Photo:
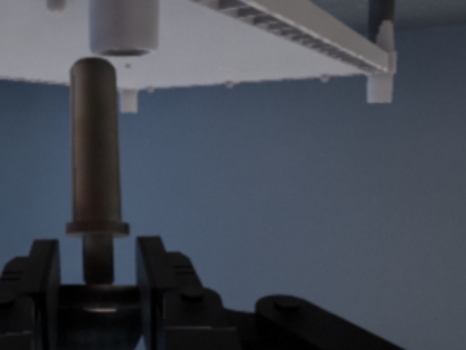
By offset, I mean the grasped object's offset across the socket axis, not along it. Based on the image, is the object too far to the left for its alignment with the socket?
Yes
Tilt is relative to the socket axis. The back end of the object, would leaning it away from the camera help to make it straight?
Yes
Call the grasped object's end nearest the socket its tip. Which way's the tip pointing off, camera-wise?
Away from the camera.
